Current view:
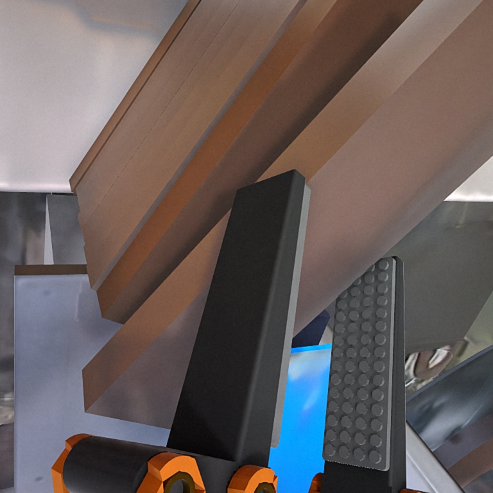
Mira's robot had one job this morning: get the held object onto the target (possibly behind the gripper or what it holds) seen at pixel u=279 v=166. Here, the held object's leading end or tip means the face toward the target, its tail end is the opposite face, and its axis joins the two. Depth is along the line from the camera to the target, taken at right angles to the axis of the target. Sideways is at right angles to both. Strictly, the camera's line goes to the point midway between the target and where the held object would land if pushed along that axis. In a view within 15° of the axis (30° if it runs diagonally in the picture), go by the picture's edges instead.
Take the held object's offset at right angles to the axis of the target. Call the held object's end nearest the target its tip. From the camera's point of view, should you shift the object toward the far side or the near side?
The far side
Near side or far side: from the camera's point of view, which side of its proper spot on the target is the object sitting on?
Near side
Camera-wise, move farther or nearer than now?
Farther
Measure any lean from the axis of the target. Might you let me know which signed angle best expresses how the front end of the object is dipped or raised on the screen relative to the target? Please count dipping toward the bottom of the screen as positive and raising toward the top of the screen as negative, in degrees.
-6°
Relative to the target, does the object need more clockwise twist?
No.
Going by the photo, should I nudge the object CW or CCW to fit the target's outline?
Nudge it 2° CCW.
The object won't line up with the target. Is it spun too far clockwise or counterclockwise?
It's spun 2° too far clockwise.
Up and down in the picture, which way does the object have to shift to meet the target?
Up
